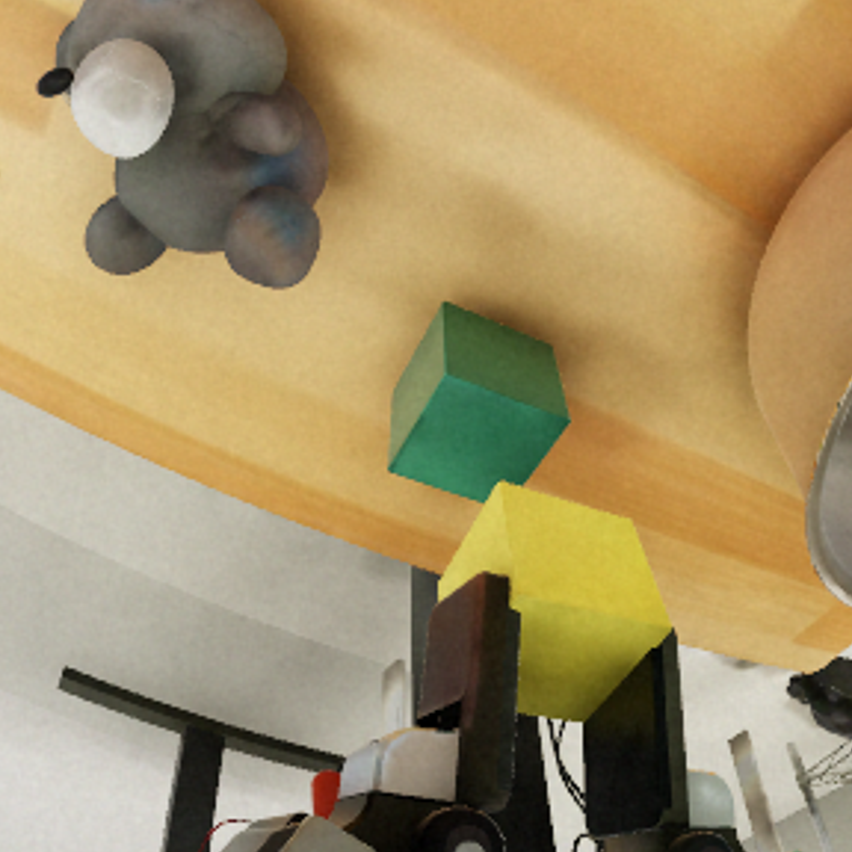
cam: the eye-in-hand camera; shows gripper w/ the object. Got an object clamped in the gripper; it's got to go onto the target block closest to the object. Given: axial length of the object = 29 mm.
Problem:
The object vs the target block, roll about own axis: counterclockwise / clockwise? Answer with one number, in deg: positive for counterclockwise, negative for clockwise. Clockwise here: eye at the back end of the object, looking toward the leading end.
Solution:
2.2
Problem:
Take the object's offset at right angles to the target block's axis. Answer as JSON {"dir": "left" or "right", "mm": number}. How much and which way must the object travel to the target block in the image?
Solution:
{"dir": "left", "mm": 8.7}
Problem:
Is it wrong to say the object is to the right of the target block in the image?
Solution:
No
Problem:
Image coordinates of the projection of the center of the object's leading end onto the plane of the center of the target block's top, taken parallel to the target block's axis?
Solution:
(521, 473)
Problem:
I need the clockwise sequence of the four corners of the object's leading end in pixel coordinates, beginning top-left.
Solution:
(498, 478), (632, 518), (562, 615), (436, 584)
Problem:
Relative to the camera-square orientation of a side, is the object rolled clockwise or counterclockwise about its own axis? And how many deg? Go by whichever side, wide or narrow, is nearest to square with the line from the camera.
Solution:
Clockwise, 35.8 deg
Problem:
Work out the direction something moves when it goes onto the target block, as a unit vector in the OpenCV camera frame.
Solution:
[-0.07, -0.50, 0.86]
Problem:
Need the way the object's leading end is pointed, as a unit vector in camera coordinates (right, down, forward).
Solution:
[-0.10, -0.40, 0.91]
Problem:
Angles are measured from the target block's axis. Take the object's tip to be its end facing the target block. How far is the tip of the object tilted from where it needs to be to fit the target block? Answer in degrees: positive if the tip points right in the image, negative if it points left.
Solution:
-2.3°
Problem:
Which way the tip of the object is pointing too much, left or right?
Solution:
It points too much to the left.
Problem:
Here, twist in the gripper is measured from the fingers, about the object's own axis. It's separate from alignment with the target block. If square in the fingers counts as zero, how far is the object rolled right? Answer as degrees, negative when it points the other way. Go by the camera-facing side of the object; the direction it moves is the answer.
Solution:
-2.4
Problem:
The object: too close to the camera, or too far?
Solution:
Too far
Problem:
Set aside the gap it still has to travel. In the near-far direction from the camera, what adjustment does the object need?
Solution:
Move it nearer the camera.
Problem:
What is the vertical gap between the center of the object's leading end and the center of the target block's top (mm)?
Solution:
22.9 mm
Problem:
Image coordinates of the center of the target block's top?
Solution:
(477, 448)
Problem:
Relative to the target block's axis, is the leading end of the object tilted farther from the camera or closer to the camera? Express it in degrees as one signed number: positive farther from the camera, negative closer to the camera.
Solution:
6.3
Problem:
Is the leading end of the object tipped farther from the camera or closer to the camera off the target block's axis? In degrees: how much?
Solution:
Farther, 6.3 deg
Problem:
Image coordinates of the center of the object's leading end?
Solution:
(533, 553)
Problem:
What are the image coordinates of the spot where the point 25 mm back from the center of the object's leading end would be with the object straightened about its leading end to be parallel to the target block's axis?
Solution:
(549, 659)
